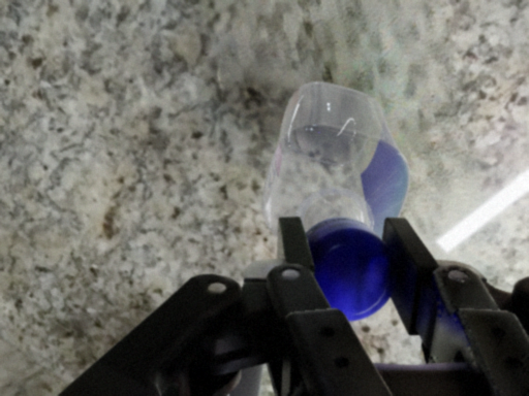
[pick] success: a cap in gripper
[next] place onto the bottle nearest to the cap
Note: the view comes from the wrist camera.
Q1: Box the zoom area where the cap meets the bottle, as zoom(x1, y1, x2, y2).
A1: zoom(250, 150, 430, 330)
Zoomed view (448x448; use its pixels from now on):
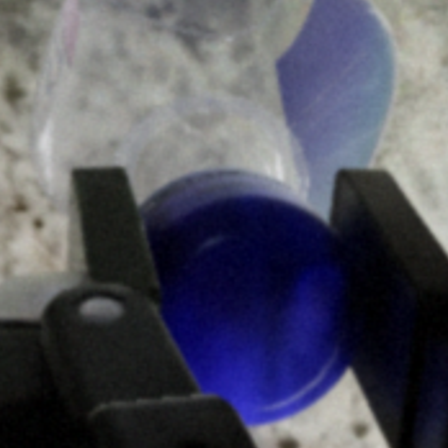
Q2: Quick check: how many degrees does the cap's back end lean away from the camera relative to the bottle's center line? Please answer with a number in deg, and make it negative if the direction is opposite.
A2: -14
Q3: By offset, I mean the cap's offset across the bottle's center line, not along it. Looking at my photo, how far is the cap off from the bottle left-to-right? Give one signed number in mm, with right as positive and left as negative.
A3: +1.2 mm
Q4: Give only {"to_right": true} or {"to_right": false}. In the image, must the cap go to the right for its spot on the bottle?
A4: {"to_right": false}
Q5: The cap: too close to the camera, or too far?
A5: Too close
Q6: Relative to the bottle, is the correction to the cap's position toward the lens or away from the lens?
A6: Away from the lens
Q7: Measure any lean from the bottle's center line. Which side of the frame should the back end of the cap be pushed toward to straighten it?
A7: Left
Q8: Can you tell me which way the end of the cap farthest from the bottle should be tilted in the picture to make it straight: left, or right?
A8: Left
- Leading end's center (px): (222, 276)
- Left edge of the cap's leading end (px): (110, 286)
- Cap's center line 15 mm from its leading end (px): (244, 309)
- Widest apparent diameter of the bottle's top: 168 px
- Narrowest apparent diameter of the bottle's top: 145 px
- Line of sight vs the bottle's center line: 29 degrees
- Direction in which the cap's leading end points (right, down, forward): [-0.04, -0.15, 0.99]
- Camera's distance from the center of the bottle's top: 19.6 cm
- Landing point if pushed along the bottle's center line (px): (217, 211)
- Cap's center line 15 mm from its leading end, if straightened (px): (226, 336)
